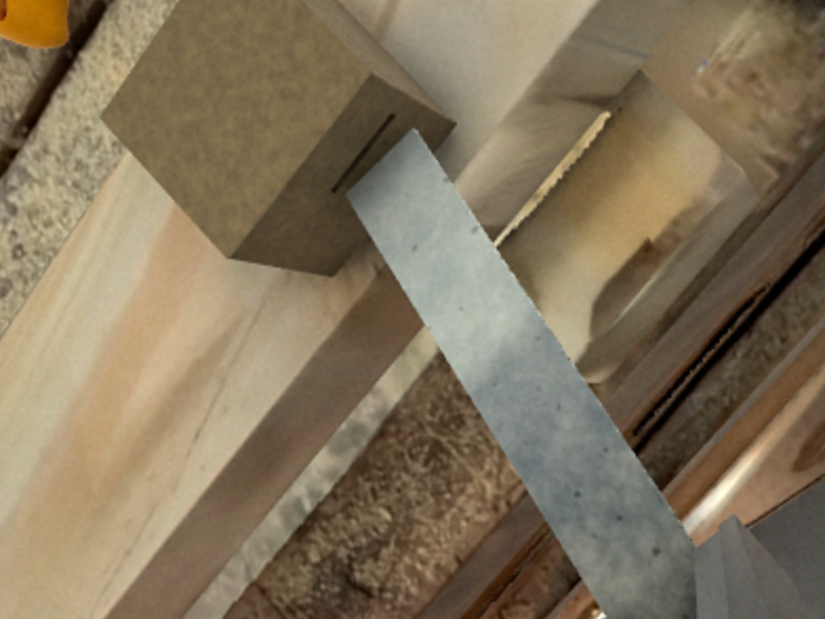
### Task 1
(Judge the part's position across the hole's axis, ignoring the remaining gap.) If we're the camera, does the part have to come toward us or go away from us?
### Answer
toward us
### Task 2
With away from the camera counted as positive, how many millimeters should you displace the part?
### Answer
-3.7 mm
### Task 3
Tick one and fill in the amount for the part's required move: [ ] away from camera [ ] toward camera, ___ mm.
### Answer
Toward camera, 3.7 mm
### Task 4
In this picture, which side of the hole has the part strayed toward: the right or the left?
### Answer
It has strayed toward the right.
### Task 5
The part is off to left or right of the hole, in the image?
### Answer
Right
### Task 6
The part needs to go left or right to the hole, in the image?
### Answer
Left
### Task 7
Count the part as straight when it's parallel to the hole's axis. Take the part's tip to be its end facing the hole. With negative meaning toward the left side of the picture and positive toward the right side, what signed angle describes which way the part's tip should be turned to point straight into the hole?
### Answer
-9°
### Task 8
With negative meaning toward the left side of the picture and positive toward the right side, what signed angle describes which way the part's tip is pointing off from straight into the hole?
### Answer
+9°
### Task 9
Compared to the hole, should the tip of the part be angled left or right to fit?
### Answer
Left.
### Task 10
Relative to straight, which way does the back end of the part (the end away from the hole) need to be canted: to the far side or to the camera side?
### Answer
Far side
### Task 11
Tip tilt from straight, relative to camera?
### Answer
11° away from the camera.
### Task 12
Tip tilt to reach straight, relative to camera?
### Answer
11° toward the camera.
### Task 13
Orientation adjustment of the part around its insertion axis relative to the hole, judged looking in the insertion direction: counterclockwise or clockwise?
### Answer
counterclockwise
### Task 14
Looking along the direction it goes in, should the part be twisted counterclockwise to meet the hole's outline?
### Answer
Yes.
